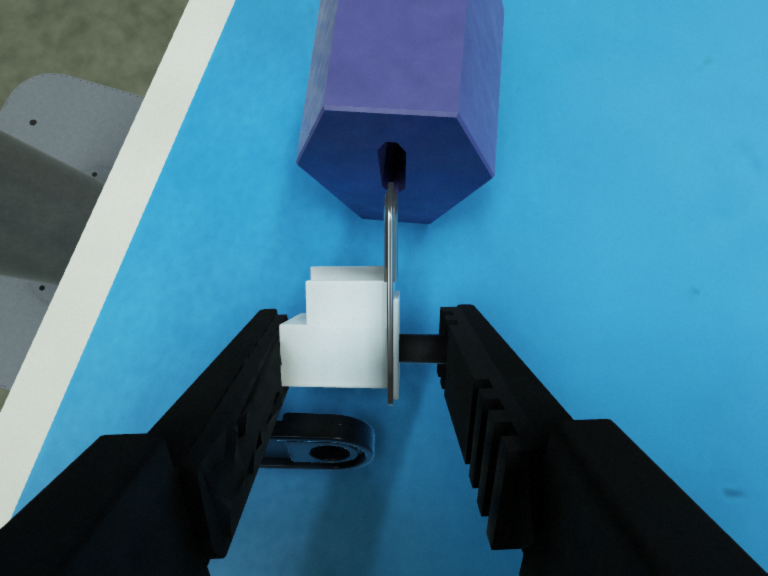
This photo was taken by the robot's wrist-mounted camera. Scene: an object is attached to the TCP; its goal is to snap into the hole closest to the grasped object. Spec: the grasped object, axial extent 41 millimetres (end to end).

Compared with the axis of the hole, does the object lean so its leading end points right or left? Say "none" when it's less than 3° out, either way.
left
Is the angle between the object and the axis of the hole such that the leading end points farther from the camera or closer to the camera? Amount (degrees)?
closer, 13°
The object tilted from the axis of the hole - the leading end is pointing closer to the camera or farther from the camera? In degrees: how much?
closer, 13°
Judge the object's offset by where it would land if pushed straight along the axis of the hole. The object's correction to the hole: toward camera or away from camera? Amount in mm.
Away from camera, 2 mm.
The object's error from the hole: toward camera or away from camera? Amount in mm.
Toward camera, 2 mm.
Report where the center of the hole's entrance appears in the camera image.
[392, 171]
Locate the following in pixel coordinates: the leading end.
[391, 183]
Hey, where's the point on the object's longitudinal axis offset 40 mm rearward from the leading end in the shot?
[391, 384]
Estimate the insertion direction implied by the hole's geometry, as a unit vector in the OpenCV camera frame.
[0.10, -0.98, 0.14]
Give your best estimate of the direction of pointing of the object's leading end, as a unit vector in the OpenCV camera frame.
[0.00, -1.00, -0.09]
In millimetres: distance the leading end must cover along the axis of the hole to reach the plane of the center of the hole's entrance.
4 mm
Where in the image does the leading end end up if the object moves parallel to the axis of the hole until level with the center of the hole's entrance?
[393, 165]
